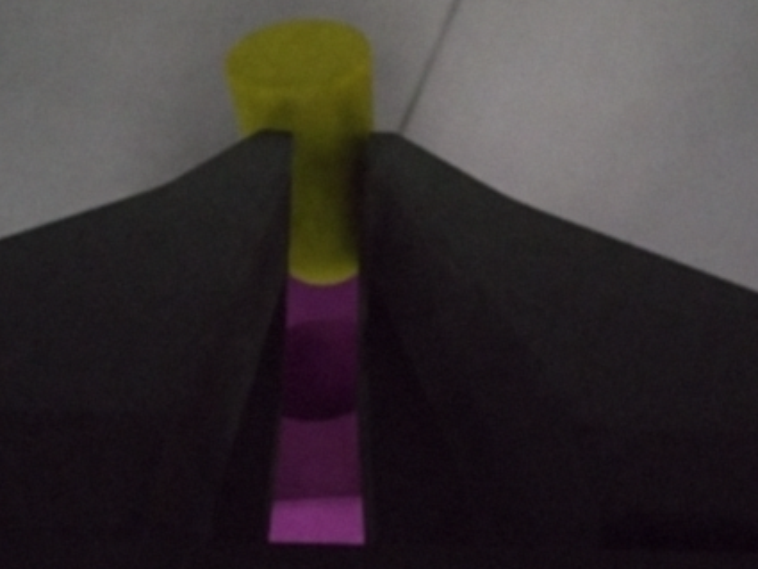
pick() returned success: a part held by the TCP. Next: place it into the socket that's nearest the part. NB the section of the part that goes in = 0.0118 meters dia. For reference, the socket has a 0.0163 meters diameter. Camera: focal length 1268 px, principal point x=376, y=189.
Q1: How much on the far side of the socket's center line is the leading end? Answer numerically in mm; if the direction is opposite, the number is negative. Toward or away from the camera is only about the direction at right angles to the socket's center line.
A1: -8.0
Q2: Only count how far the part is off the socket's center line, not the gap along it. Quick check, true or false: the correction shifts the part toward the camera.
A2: False
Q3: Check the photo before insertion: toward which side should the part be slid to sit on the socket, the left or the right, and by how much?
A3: The left, 2.5 mm
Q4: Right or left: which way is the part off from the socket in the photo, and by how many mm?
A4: Right, 2.5 mm
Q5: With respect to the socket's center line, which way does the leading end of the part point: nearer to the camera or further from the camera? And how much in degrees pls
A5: 1° nearer
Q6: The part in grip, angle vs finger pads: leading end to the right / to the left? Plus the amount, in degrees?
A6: 9° right
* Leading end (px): x=328, y=271
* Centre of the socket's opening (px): x=320, y=367
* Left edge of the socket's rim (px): x=248, y=379
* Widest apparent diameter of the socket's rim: 145 px
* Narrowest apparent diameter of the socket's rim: 100 px
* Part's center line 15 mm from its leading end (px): x=310, y=144
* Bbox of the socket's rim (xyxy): [249, 318, 392, 421]
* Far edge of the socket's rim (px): x=313, y=320
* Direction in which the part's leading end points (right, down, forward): [0.09, 0.82, 0.57]
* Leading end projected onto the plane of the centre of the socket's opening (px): x=351, y=414
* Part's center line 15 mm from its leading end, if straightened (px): x=309, y=145
